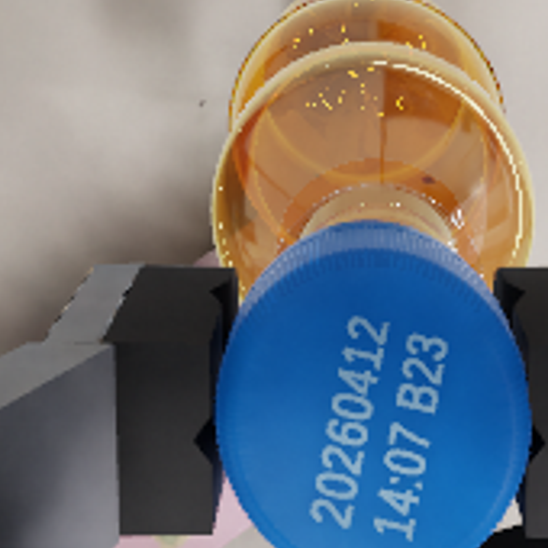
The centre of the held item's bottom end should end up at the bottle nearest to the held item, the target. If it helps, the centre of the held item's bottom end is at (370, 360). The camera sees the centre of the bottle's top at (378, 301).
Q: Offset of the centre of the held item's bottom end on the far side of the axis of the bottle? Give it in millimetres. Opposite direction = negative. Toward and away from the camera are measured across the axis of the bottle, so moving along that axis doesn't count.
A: -11.4

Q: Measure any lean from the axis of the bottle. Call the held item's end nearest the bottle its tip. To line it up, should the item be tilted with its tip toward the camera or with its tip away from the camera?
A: Tilt it 13° with its tip toward the camera.

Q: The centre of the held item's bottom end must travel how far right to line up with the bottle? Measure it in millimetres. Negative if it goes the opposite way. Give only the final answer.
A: 1.4

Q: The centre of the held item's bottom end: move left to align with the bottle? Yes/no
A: No

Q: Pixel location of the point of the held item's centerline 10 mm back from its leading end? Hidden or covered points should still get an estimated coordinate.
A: (371, 401)

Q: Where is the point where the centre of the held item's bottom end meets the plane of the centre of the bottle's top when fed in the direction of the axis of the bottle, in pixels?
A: (364, 224)
